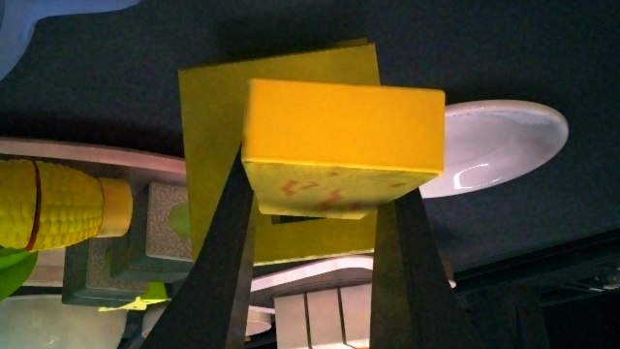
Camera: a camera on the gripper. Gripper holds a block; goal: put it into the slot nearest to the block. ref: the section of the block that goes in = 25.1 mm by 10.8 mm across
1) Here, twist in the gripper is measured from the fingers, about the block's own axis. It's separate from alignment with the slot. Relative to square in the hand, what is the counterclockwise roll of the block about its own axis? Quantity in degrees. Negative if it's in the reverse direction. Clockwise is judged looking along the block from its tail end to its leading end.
1

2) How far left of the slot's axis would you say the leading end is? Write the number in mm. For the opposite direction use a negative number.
1

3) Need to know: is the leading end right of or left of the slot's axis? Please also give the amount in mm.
Left, 1 mm

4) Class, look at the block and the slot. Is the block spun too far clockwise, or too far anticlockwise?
clockwise

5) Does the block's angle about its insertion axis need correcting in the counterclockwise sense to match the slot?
Yes.

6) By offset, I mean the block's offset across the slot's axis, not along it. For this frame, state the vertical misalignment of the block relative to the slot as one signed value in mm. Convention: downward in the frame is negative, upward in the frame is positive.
-1 mm

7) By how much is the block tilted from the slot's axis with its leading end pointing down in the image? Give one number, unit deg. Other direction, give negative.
-1
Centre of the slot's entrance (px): (318, 195)
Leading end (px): (311, 195)
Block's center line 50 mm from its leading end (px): (328, 160)
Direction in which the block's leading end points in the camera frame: [-0.05, 0.15, 0.99]
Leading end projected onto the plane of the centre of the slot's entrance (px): (314, 200)
